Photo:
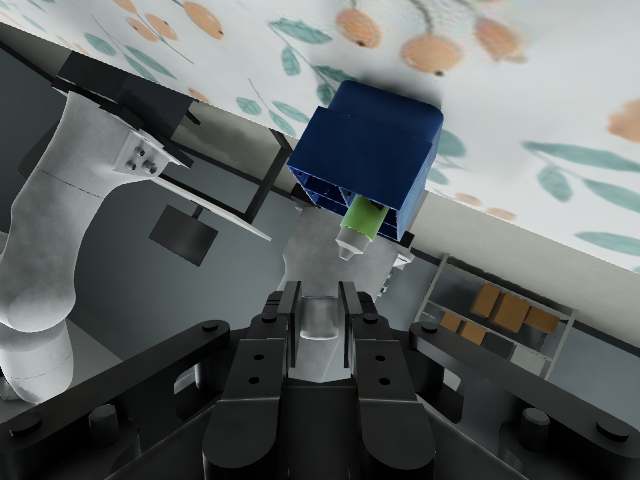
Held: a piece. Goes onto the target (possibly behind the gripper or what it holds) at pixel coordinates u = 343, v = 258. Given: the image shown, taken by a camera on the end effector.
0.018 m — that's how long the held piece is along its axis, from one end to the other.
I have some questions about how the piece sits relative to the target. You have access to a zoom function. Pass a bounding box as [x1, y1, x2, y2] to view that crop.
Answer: [240, 220, 360, 340]
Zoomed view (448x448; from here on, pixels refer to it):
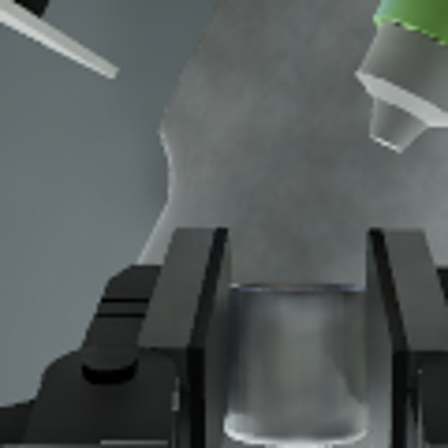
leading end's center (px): (297, 286)
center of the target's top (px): (385, 143)
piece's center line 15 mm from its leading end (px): (296, 407)
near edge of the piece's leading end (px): (295, 290)
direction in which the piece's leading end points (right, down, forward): [0.01, -0.99, 0.11]
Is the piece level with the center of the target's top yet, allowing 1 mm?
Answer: no
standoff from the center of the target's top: 21 mm
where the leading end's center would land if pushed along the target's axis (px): (374, 135)
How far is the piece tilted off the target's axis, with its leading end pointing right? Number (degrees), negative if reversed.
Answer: -27
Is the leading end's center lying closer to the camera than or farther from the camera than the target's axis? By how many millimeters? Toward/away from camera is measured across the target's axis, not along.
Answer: Unclear from this view: probably between 9 mm closer and 15 mm farther. I'd look again from closer, or from another side.
